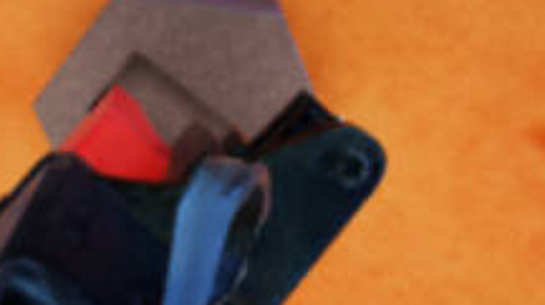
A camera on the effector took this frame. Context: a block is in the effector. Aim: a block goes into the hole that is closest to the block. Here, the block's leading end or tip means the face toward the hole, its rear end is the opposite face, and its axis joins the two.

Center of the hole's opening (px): (177, 133)
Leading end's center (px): (157, 181)
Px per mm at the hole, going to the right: 3.0
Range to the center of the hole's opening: 20.0 cm
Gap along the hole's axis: 25.8 mm
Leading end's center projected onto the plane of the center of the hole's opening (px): (166, 144)
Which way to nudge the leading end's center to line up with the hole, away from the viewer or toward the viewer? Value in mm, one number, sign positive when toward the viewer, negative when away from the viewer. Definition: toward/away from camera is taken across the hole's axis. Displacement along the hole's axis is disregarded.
+5.1
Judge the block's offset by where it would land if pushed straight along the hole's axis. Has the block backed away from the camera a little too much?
Yes
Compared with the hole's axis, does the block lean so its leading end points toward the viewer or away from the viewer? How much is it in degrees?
9° away
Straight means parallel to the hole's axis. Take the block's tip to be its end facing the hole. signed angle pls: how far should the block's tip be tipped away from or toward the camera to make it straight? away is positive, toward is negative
-9°
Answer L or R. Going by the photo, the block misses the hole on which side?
L
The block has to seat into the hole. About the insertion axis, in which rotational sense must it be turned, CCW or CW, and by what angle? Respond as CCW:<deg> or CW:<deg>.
CCW:4
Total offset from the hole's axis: 5.8 mm
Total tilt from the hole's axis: 11°
